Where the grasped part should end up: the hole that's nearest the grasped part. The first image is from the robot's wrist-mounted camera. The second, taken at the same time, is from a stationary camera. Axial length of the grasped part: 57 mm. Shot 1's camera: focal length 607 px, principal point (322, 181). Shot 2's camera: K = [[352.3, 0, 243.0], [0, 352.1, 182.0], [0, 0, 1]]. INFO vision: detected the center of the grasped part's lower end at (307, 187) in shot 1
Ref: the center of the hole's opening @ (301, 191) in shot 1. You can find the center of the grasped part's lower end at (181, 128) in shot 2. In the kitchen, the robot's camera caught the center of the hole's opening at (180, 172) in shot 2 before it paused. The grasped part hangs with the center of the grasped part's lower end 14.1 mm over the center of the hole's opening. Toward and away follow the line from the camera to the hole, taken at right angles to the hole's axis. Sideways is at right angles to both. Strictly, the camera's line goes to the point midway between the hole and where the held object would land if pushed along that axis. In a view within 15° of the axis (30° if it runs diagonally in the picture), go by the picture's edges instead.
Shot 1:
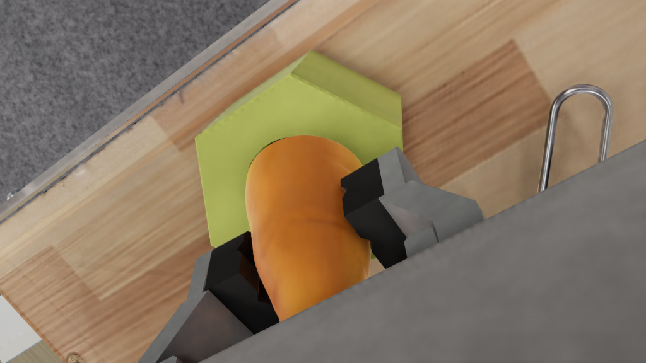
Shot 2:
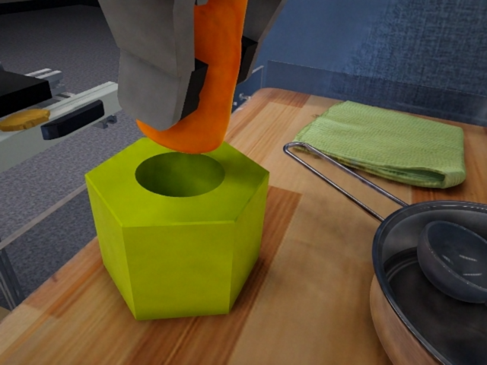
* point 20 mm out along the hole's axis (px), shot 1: (289, 219)
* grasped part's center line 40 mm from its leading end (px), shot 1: (309, 295)
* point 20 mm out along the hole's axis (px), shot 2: (178, 121)
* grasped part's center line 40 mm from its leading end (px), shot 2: (207, 14)
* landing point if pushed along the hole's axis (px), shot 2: (182, 161)
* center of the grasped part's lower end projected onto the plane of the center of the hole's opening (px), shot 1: (313, 169)
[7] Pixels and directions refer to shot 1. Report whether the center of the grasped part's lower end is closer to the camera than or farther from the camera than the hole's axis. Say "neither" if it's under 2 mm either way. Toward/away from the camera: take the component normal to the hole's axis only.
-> closer
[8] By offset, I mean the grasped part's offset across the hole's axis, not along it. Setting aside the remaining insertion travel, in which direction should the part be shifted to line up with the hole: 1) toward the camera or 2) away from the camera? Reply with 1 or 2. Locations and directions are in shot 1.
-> 2
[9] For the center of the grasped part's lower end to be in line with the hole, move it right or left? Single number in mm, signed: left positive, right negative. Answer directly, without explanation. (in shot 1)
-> 1.1
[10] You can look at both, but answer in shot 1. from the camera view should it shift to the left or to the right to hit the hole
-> to the left
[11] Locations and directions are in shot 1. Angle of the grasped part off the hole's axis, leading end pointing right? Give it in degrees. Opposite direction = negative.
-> -12
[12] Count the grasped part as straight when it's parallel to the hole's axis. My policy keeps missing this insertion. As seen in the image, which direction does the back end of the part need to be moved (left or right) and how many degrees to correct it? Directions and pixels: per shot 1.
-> Left, 12 degrees
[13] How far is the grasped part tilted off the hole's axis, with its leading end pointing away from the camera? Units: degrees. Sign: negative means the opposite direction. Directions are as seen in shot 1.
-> -9
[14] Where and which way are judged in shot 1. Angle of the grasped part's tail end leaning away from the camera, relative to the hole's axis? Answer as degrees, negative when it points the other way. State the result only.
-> 9
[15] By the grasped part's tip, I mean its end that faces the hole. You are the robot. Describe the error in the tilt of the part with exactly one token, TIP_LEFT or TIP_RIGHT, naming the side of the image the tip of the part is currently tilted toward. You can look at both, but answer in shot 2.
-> TIP_LEFT
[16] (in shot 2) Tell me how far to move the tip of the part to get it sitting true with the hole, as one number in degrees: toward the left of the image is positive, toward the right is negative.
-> -13°
